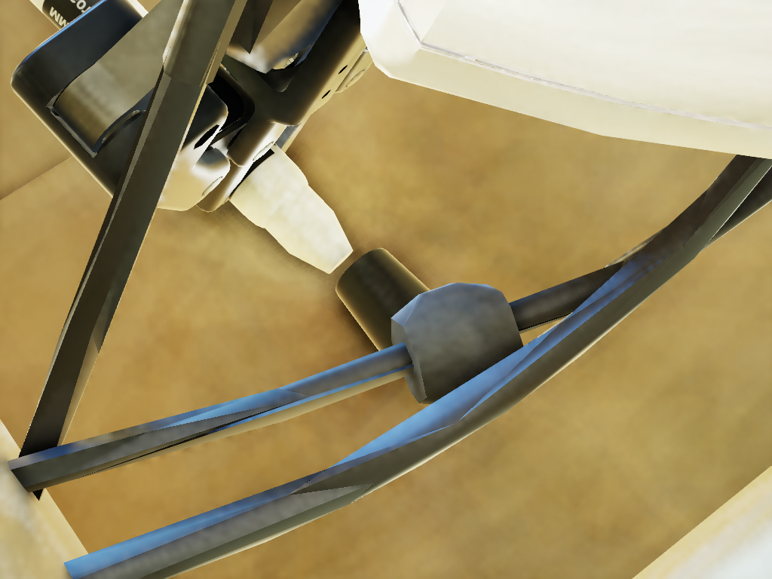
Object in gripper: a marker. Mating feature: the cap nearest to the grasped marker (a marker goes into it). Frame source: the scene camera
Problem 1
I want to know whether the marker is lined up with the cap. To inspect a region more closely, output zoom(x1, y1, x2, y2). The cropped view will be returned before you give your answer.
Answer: zoom(240, 160, 470, 390)
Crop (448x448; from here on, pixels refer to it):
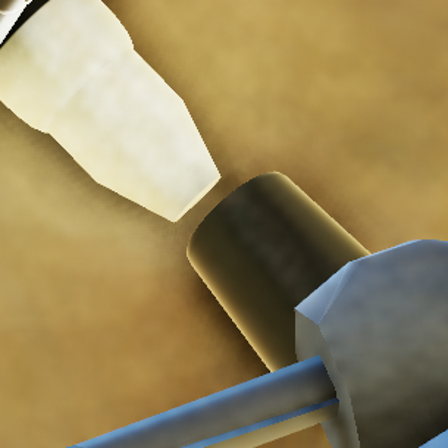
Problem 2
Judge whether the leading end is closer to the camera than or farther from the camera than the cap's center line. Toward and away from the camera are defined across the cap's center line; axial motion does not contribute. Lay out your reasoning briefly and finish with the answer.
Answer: Leading end at (197, 199), cap at (236, 217)
Gap along the axis ≈ 6.5 mm
Pushed straight in, it lands at (231, 237)
Its miss has a component of 10.8 px farther from the camera
Scale that way ≈ 2.62 px/mm
Offset = 10.8 / 2.62 = 4.1 mm
Final answer: Farther
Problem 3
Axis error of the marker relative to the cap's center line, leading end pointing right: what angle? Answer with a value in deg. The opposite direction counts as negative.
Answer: 3
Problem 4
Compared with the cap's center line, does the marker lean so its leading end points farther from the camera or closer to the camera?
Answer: Farther
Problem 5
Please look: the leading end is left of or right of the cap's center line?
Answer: Left
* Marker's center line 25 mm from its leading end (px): (53, 53)
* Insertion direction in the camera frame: [0.64, 0.71, -0.29]
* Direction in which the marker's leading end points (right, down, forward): [0.70, 0.71, -0.04]
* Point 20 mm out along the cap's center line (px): (131, 101)
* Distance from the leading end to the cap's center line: 4.6 mm
